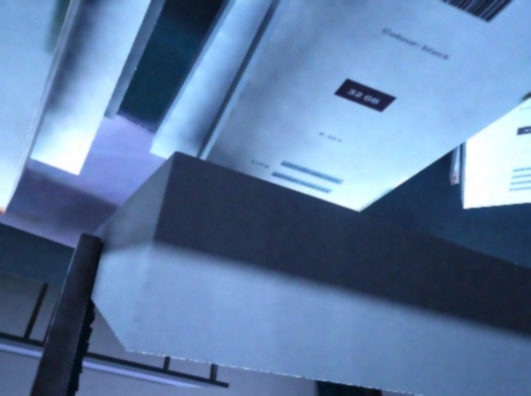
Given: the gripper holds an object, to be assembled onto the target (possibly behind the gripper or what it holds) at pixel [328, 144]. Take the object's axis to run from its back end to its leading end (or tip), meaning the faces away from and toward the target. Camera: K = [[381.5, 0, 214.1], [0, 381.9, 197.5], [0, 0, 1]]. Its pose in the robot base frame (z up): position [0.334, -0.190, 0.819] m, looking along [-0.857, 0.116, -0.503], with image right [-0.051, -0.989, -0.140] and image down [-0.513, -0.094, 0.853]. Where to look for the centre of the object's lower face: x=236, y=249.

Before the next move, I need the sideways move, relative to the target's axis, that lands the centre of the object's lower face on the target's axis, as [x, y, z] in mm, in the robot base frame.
[-6.2, -32.9, 0.0]
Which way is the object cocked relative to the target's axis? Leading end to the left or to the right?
Right
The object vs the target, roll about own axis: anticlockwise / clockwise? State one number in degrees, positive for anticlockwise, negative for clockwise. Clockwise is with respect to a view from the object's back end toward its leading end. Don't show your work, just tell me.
-6.5
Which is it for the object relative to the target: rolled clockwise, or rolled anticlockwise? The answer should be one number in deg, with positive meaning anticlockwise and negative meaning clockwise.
-6.5
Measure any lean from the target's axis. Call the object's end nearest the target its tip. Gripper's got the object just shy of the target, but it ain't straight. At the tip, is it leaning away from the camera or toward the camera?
Toward
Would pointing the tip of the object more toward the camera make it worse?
Yes
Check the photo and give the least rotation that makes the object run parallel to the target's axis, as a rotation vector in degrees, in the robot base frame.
[5, 16, 0]
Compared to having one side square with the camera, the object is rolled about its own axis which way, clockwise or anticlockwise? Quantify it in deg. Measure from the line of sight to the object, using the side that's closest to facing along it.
Clockwise, 23.4°
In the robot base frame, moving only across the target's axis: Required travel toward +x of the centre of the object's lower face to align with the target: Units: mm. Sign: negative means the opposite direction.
-6
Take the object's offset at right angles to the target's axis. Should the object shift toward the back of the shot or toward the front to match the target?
Toward the back
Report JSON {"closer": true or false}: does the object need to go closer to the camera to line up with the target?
{"closer": false}
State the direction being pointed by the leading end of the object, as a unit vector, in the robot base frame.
[0.27, -0.09, -0.96]
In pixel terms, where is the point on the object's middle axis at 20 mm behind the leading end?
x=224, y=308
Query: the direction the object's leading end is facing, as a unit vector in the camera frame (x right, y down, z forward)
[0.21, -0.95, 0.24]
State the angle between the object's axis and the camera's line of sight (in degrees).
83.1°
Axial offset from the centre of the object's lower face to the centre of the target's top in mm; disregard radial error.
54 mm
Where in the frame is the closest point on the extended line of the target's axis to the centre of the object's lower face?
x=329, y=266
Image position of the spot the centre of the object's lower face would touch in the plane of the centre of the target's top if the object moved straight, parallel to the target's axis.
x=250, y=129
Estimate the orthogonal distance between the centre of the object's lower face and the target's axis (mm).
33 mm
